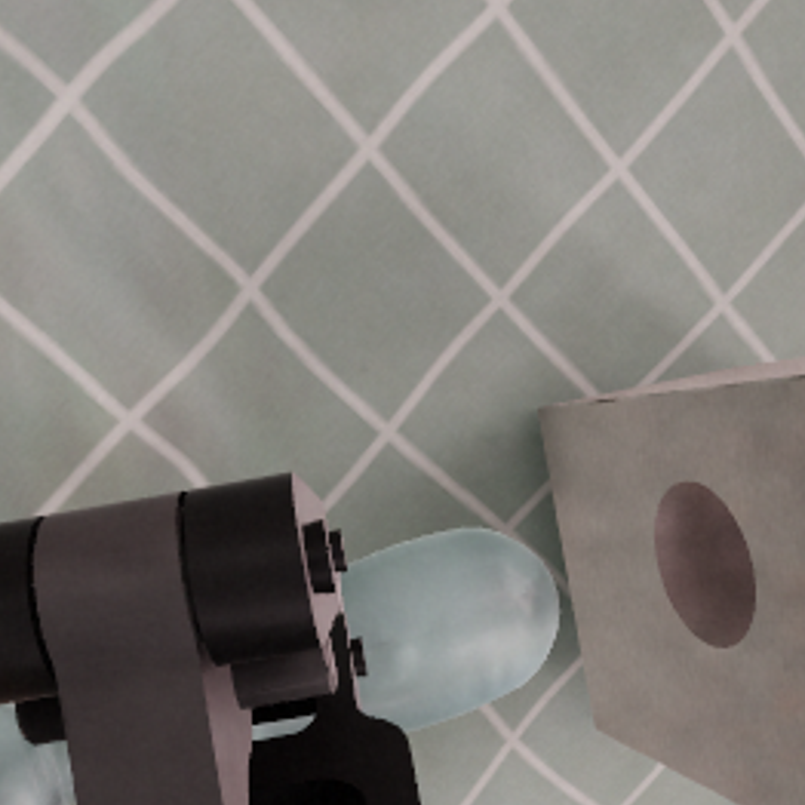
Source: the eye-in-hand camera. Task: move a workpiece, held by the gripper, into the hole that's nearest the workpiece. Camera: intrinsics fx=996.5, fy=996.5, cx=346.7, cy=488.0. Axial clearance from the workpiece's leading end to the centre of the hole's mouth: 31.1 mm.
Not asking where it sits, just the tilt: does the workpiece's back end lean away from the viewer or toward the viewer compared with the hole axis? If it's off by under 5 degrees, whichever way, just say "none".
none
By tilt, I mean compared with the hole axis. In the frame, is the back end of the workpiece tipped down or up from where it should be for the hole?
down
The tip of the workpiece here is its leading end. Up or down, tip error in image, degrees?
Up 5°
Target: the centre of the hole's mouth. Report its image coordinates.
(701, 564)
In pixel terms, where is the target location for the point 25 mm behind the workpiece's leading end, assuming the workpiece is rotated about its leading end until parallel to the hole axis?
(420, 618)
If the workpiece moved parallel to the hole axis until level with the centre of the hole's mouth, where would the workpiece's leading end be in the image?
(695, 549)
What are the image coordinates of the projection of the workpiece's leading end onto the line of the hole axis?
(553, 602)
